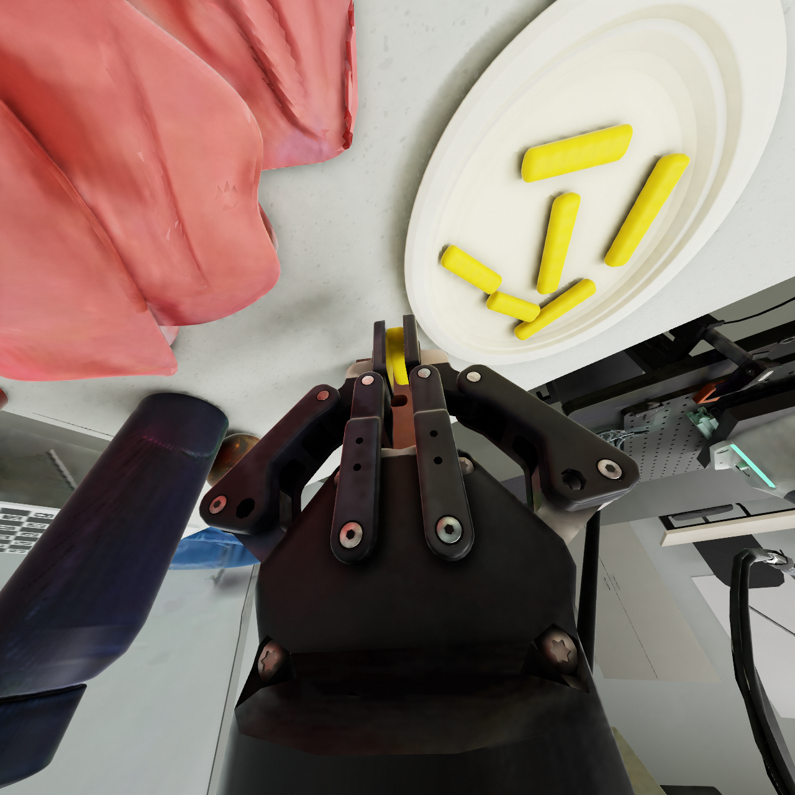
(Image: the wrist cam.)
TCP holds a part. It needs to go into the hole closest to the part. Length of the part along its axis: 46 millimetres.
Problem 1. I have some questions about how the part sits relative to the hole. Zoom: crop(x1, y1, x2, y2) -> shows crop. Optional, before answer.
crop(360, 290, 500, 430)
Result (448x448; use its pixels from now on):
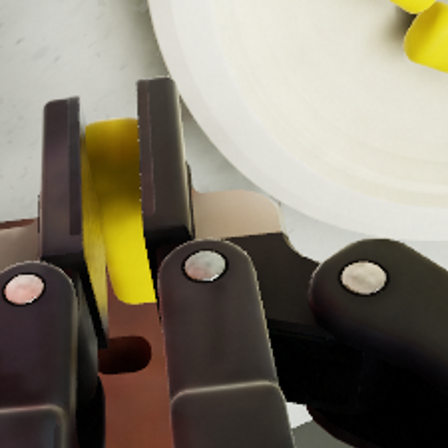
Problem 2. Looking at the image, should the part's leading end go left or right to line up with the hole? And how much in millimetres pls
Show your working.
Leading end at [144, 289], hole at [121, 354]
Gap along the axis ≈ 17.4 mm
Pushed straight in, it lands at [154, 341]
Its miss has a component of 34.6 px right
Scale that way ≈ 4.49 px/mm
Offset = 34.6 / 4.49 = 7.7 mm
Answer: 7.7 mm left
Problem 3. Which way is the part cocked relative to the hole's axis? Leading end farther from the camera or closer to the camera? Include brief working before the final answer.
Leading end at [144, 289]
30 mm back along its center line: [124, 195]
If it were straight, that would be at [124, 177]
The difference has a component of 16.4 px closer to the camera
At about 3.68 px/mm, that's 16.4 / 3.68 = 4.5 mm
Its rear end leans asin(4.5 / 30) = 9° that way, so its leading end points farther from the camera
Answer: Farther
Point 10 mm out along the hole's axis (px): [114, 326]
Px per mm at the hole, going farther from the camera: 3.5
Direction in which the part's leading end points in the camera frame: [0.14, 0.50, 0.86]
